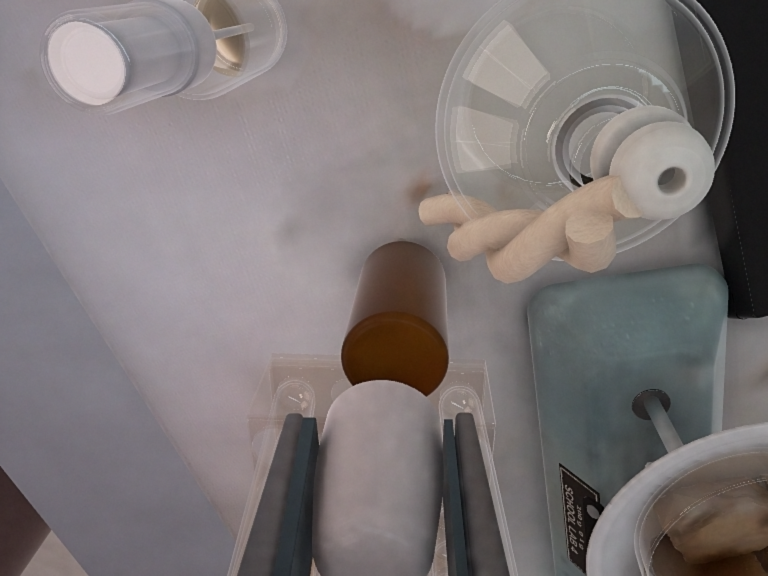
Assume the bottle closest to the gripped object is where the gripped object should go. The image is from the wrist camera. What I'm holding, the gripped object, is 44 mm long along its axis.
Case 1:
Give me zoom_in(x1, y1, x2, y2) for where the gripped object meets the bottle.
zoom_in(180, 146, 610, 576)
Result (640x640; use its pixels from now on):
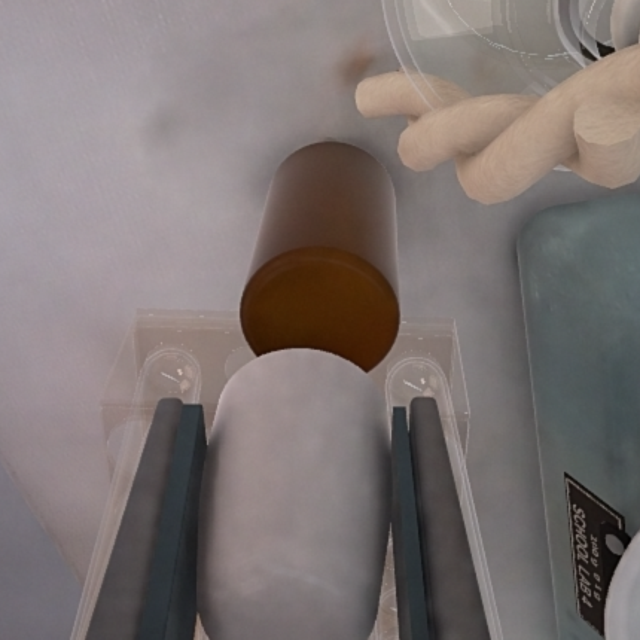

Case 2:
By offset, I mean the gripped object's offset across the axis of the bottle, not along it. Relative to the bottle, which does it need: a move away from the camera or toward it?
toward

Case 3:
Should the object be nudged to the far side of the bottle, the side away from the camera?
No

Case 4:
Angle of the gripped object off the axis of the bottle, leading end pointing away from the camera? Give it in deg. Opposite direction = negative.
+1

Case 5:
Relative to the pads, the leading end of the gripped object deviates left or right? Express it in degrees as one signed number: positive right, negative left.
+2

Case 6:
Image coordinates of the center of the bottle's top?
[320, 325]

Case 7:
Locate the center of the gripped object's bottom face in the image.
[302, 419]

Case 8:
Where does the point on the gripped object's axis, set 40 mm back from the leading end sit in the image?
[286, 608]

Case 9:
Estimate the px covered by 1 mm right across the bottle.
5.1

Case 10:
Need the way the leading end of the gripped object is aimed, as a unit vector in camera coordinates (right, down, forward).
[0.05, -0.42, 0.90]

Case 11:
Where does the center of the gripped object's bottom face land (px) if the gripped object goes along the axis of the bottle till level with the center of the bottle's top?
[309, 337]
